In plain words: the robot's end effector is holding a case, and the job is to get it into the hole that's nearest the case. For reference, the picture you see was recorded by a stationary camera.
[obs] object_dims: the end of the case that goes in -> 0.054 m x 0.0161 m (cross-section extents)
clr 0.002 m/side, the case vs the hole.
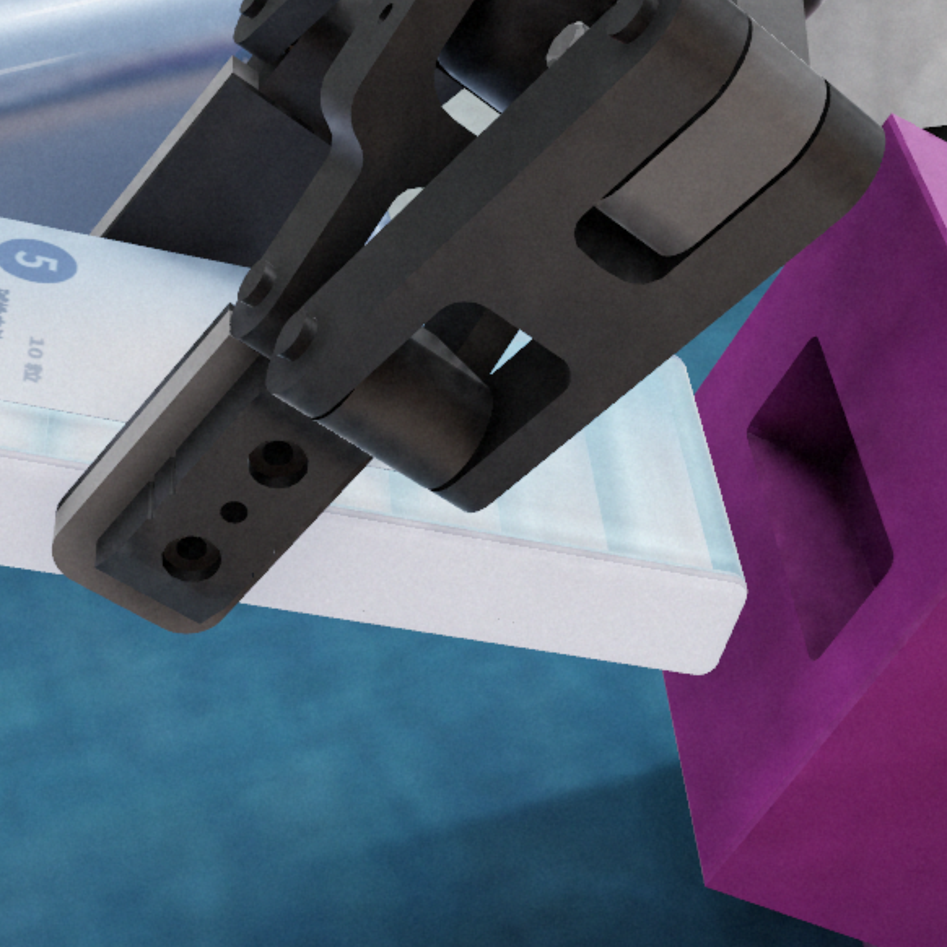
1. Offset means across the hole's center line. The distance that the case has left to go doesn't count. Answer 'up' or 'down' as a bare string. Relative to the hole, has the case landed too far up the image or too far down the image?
down

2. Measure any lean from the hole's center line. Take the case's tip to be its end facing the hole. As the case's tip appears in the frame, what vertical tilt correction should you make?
Tip tilted down

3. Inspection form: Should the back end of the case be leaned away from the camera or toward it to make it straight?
The back end should be leaned 5° toward the camera.

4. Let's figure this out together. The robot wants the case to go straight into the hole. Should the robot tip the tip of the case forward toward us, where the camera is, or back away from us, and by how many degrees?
Back away from us, 5 degrees.

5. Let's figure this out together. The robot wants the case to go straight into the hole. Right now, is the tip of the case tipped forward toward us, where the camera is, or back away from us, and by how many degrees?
Forward toward us, 5 degrees.

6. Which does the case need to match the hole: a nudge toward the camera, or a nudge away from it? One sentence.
It needs a nudge away from the camera.

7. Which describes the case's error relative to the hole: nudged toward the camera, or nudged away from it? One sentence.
It's nudged toward the camera.
